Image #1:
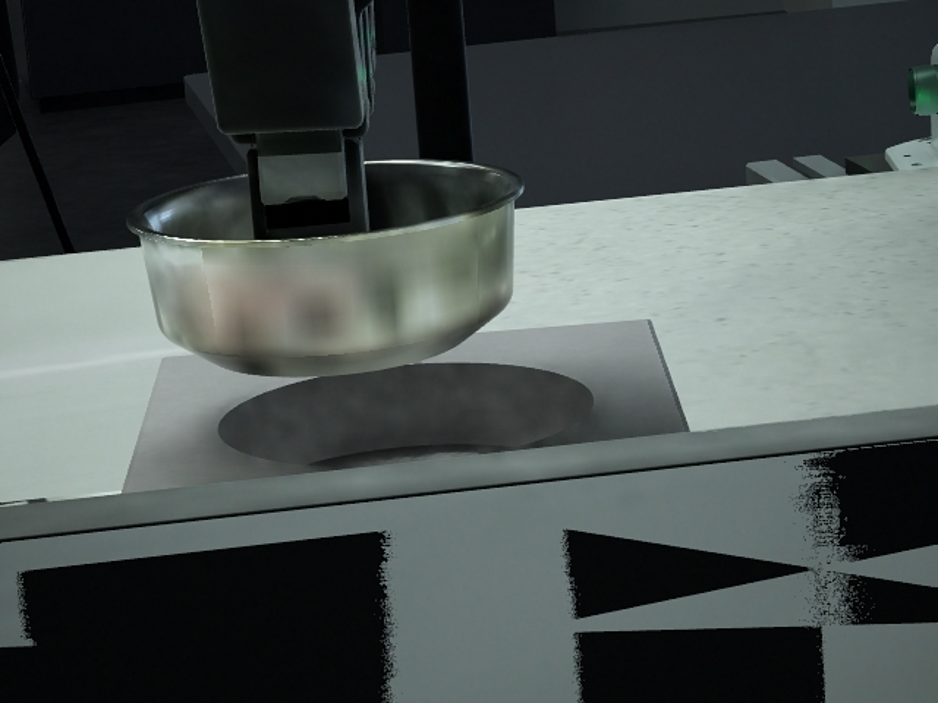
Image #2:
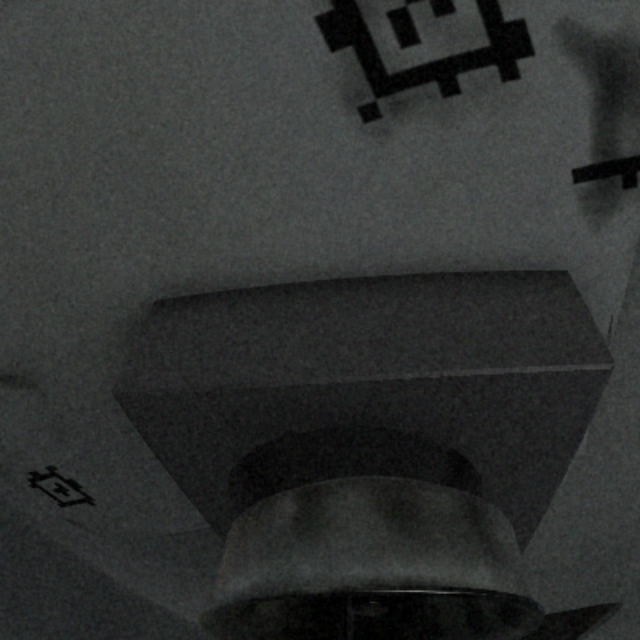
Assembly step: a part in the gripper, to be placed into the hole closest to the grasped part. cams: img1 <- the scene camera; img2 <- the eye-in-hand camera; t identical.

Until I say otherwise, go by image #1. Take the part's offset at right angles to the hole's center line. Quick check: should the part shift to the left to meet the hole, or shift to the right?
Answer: It should shift to the right.

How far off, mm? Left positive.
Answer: 12 mm

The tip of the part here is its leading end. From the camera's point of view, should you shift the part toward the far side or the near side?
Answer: The near side

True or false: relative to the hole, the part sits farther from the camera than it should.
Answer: True
